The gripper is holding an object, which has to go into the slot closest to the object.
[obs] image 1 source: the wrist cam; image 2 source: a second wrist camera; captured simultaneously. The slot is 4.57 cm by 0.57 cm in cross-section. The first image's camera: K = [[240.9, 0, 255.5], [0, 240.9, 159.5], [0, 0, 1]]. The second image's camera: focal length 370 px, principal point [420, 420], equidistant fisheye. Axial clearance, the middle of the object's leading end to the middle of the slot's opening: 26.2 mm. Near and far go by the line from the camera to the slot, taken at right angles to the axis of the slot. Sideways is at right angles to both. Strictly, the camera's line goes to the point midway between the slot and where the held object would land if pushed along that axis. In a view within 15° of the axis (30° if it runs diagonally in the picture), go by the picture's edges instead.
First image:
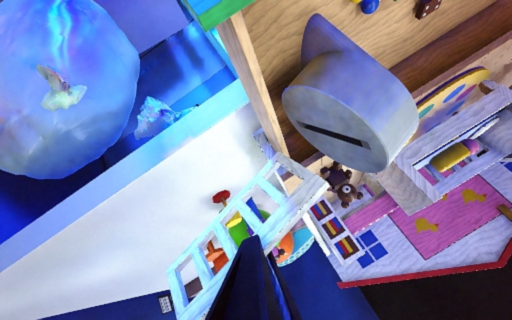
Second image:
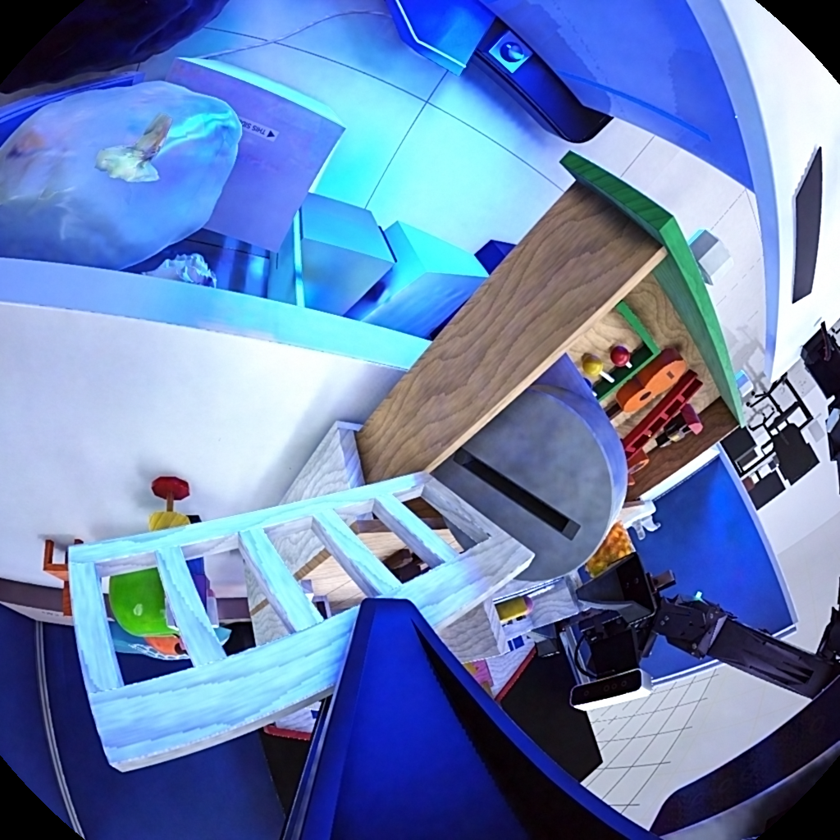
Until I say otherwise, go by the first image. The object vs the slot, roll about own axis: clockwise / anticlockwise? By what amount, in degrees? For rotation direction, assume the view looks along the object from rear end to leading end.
1.3 degrees anticlockwise
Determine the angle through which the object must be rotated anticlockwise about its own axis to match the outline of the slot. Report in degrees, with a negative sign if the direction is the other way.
-1.3
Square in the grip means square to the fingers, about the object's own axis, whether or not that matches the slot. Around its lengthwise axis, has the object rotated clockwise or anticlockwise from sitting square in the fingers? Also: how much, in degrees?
1.8 degrees anticlockwise
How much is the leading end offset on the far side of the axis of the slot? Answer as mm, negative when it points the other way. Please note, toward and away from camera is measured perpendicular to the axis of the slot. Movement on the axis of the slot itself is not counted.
+0.1
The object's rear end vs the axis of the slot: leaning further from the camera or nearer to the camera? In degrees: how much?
2.7 degrees further
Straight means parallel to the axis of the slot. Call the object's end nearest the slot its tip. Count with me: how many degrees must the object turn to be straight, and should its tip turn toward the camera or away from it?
2.7 degrees, away from the camera.
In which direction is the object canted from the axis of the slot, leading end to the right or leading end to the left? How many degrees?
2.8 degrees right
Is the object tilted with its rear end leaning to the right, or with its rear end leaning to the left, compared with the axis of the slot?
left
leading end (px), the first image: [301, 166]
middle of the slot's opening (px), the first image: [328, 133]
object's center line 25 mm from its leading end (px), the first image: [272, 197]
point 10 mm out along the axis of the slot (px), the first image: [318, 145]
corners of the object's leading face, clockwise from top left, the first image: [278, 150], [326, 180], [330, 186], [282, 155]
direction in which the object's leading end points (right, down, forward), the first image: [0.69, -0.72, 0.07]
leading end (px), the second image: [473, 515]
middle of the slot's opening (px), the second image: [512, 491]
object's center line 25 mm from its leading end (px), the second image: [413, 542]
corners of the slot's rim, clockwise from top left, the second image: [466, 452], [569, 519], [561, 532], [461, 465]
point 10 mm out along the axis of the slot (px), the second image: [499, 499]
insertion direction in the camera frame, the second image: [0.65, -0.12, 0.75]
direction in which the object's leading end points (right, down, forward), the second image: [0.70, -0.08, 0.71]
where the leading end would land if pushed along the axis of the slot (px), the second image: [512, 492]
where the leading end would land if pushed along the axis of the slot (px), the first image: [328, 133]
